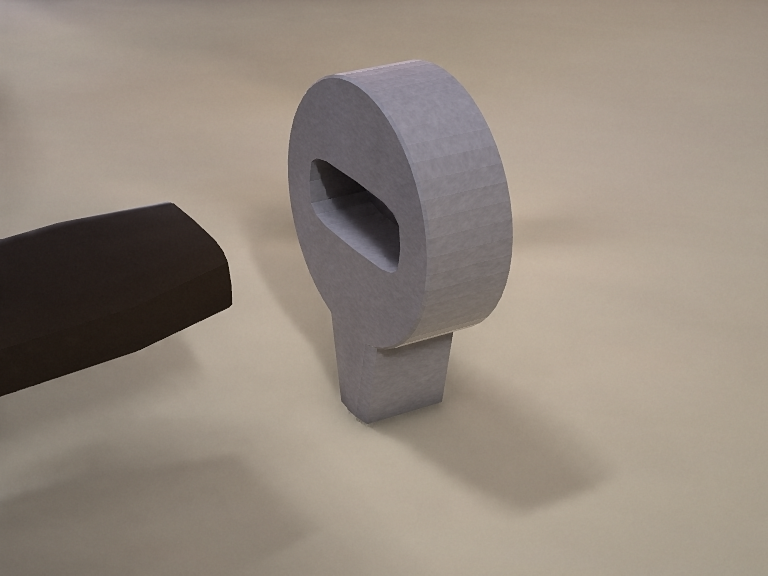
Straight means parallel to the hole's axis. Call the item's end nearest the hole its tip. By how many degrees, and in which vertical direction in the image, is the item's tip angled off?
5° up
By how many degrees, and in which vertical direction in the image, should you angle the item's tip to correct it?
5° down
